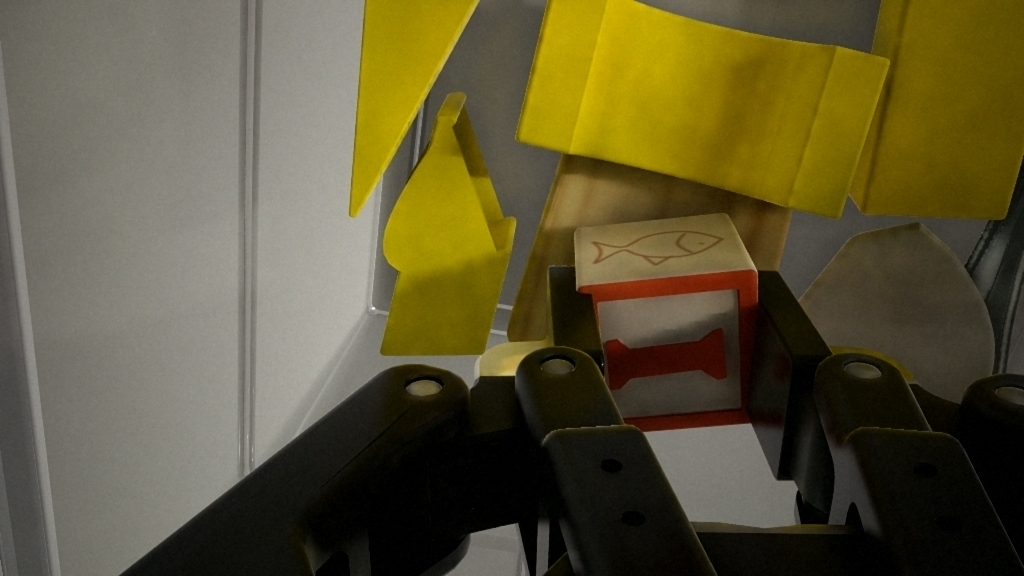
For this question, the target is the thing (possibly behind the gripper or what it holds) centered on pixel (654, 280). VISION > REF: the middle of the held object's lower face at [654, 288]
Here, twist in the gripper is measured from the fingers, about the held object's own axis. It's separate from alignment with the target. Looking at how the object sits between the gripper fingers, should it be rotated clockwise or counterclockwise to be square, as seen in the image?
Clockwise
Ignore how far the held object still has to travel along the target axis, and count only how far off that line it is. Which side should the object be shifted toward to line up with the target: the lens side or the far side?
the far side
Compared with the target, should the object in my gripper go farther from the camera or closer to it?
It should go farther from the camera.
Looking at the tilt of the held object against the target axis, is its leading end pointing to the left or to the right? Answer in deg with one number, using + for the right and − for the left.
-2
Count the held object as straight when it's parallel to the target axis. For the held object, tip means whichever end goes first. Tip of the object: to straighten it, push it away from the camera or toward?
Toward
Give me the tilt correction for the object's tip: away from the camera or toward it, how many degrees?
Toward the camera, 4°
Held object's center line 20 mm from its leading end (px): [664, 330]
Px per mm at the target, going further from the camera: 4.1
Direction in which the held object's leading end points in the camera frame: [0.06, -0.38, 0.92]
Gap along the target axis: 13.8 mm
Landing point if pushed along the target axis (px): [650, 259]
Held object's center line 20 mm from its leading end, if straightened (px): [662, 338]
